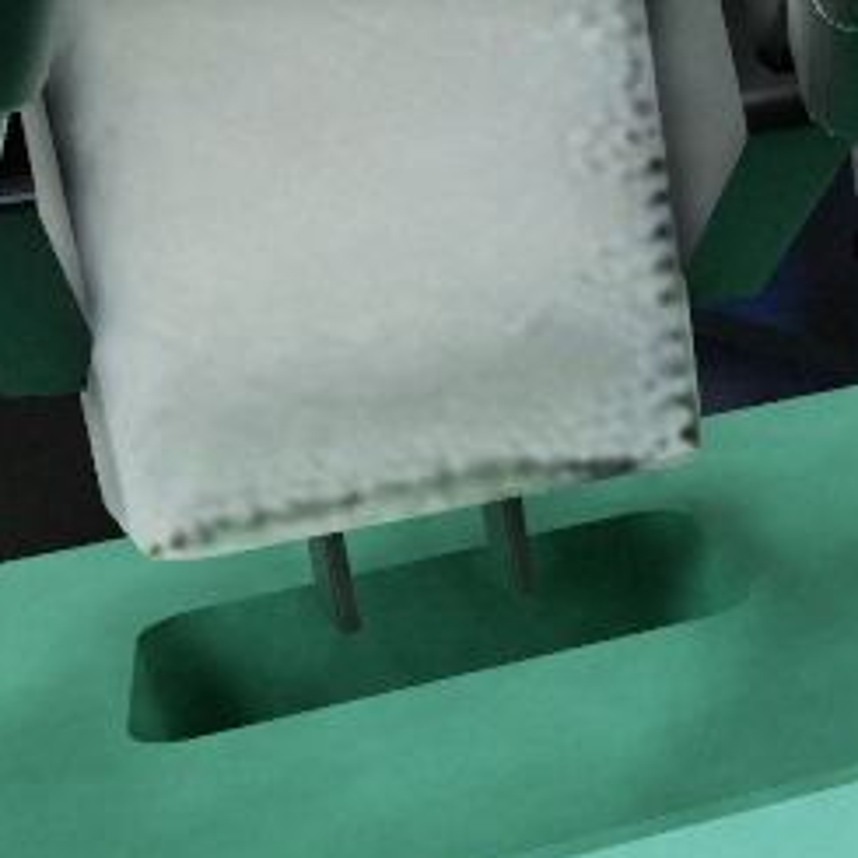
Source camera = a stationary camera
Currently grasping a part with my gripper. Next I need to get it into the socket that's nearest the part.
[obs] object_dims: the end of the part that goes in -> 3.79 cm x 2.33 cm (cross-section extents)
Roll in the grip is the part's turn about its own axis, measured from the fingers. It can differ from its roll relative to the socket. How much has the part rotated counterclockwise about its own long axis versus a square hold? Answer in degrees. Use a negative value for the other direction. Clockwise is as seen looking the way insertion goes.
+11
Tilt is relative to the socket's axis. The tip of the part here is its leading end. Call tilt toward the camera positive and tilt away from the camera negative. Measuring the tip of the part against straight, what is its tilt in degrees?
+3°
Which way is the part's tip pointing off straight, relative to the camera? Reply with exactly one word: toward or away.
toward
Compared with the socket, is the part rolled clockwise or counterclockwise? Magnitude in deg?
Counterclockwise, 11°
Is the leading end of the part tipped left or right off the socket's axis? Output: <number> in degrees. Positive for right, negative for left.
-4
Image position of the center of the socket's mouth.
(437, 612)
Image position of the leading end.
(429, 605)
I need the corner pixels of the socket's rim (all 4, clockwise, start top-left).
(136, 621), (679, 502), (766, 603), (125, 755)
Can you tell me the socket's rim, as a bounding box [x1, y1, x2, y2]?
[125, 502, 766, 755]
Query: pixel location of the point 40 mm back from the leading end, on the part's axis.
(328, 11)
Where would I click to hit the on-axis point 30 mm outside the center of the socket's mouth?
(334, 188)
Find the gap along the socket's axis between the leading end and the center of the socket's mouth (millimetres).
0.8 mm
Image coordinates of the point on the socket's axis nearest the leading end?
(434, 602)
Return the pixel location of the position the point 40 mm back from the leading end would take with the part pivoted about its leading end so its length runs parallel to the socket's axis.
(287, 16)
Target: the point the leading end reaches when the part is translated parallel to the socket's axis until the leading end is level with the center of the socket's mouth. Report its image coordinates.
(432, 615)
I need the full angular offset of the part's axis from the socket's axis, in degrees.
5°
